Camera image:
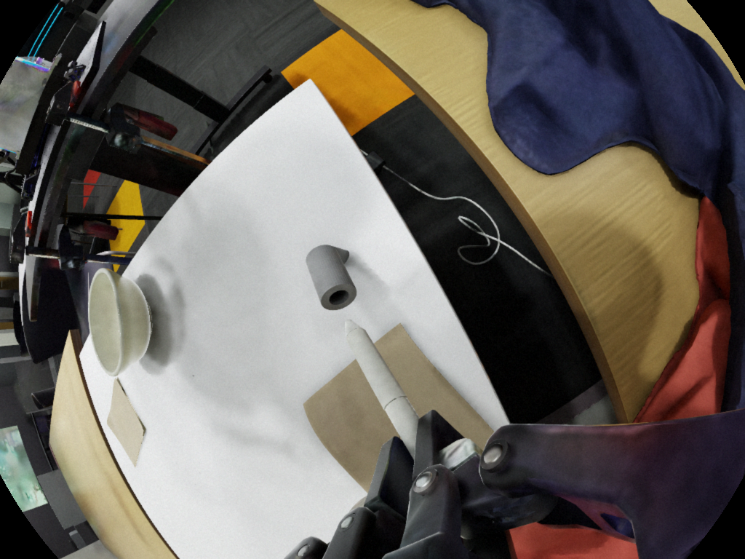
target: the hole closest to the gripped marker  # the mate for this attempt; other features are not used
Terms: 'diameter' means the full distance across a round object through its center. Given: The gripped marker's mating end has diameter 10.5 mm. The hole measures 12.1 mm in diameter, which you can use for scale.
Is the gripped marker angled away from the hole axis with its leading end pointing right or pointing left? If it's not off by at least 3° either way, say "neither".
Left
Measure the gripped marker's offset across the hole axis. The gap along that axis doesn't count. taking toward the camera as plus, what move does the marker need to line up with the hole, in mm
-9 mm
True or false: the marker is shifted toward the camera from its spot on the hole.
True
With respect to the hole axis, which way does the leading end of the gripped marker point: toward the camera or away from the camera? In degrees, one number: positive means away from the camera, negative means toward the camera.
9
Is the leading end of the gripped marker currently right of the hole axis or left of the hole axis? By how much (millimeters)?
Left, 1 mm
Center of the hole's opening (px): (339, 297)
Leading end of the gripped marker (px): (348, 321)
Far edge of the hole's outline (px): (341, 303)
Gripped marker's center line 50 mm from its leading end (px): (393, 400)
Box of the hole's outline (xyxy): [329, 290, 348, 304]
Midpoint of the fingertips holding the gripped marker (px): (424, 443)
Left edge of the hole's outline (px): (329, 301)
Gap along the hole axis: 23 mm
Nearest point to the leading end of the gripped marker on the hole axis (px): (353, 328)
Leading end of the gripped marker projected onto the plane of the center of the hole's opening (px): (334, 289)
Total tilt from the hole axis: 10°
